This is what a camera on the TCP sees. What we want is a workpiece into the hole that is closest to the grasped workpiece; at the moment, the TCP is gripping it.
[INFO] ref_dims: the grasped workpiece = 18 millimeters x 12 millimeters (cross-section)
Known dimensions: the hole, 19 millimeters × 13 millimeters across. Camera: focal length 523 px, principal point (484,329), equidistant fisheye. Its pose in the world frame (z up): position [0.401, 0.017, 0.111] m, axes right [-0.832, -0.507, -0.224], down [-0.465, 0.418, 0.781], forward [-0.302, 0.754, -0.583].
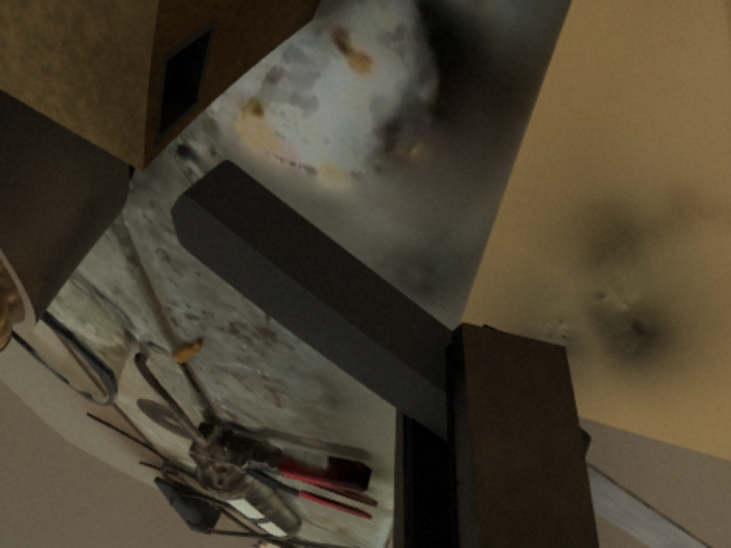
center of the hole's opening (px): (183,83)
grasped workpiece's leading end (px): (190,193)
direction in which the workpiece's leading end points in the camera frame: [-0.78, -0.59, -0.20]
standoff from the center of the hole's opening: 10.6 mm
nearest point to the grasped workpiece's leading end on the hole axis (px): (226,106)
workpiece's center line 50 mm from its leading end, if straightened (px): (400,310)
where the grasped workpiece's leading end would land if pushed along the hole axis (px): (151,171)

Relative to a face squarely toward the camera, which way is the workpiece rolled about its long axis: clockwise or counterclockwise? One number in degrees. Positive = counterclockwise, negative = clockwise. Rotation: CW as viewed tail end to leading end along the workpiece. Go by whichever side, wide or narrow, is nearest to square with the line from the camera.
-31

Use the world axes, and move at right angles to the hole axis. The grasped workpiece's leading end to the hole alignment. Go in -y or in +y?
-y

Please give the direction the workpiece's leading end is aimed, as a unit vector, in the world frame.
[0.99, 0.00, -0.17]

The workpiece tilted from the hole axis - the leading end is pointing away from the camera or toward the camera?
away

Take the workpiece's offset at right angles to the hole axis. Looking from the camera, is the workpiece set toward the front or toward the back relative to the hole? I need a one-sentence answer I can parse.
It is set toward the back.

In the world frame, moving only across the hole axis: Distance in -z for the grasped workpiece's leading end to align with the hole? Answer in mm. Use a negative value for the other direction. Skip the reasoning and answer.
+8.7

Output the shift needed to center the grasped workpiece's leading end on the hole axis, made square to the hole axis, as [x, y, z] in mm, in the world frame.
[0.0, -17.7, -8.7]

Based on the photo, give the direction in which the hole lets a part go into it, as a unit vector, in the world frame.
[1.00, 0.00, 0.00]

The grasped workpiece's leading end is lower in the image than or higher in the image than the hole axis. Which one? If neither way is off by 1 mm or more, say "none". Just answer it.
lower

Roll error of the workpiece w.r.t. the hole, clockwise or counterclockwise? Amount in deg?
counterclockwise, 1°

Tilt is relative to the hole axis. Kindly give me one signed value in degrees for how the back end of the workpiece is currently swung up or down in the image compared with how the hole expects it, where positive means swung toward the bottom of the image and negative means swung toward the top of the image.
+8°

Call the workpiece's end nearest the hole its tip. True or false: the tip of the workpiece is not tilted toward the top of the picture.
False
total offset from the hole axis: 19.8 mm
